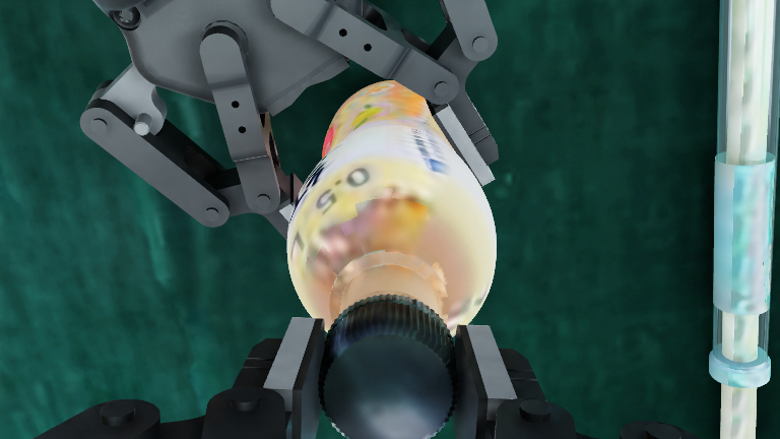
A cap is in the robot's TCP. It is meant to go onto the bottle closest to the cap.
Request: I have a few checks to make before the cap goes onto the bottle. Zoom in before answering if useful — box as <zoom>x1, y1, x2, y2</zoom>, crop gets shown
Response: <zoom>250, 249, 440, 439</zoom>
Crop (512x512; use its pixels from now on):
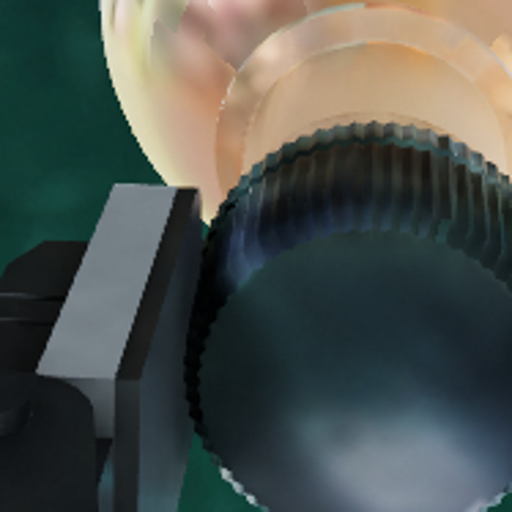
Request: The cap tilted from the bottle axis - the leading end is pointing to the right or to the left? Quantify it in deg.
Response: 0°
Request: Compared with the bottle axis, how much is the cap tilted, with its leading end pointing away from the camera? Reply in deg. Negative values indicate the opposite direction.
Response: 3
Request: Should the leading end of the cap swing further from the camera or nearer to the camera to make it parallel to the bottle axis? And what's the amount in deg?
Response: Nearer, 3°
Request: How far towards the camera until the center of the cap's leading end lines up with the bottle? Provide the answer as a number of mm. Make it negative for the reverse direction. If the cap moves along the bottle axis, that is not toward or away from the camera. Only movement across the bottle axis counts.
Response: 0.3
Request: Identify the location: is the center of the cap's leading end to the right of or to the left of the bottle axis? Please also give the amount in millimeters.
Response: Right, 0.3 mm
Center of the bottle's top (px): (373, 239)
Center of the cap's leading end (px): (375, 285)
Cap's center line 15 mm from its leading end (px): (373, 376)
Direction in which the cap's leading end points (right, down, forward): [0.01, -0.28, 0.96]
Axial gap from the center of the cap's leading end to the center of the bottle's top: 7.4 mm
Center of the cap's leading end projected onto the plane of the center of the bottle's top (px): (376, 242)
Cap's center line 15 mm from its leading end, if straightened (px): (372, 386)
